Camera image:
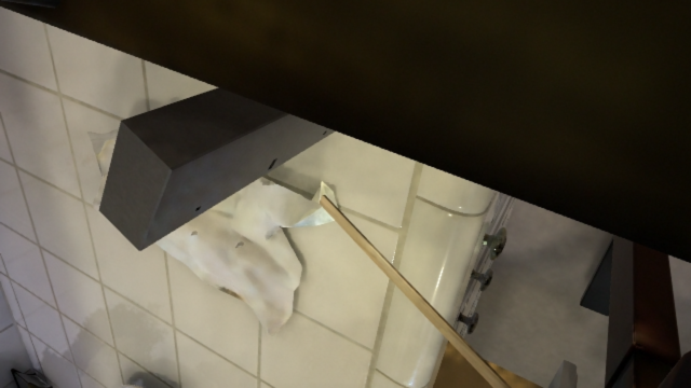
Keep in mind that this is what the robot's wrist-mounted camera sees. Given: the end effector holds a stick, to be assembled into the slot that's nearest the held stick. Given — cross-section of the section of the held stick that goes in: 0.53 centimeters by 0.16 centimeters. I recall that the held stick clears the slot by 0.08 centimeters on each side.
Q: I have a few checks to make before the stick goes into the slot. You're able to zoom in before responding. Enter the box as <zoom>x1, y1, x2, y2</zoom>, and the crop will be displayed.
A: <zoom>230, 130, 390, 290</zoom>
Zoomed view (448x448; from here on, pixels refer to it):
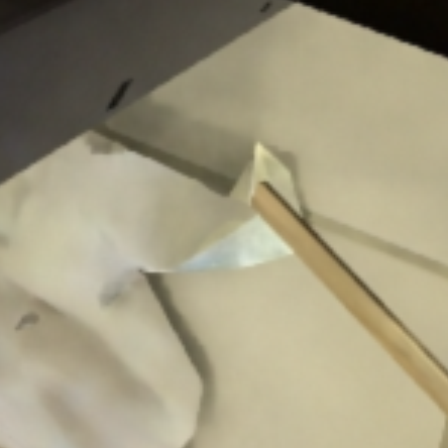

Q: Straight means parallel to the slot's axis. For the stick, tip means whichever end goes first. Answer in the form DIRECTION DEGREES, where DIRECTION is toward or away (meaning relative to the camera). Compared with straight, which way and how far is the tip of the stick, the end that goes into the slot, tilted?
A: away 18.2

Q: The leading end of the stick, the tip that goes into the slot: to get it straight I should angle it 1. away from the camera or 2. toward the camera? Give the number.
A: 2

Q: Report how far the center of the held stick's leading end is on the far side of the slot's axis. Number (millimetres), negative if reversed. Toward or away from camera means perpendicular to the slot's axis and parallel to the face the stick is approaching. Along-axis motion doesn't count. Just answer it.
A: -4

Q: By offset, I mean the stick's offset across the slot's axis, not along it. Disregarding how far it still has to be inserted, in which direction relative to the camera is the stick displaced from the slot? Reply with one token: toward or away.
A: toward

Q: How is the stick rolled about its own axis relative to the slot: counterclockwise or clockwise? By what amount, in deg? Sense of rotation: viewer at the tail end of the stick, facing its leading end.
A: Can't tell exactly from this view: probably between 30.0 degrees clockwise and 10.0 degrees counterclockwise. I'd look again from closer, or from another side.
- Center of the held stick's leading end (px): (256, 191)
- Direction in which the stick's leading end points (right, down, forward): [-0.65, -0.65, 0.40]
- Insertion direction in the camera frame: [-0.73, -0.68, 0.09]
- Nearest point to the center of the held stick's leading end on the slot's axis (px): (241, 211)
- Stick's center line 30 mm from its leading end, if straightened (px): (402, 329)
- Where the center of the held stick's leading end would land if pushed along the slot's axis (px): (131, 73)
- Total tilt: 18.4 degrees
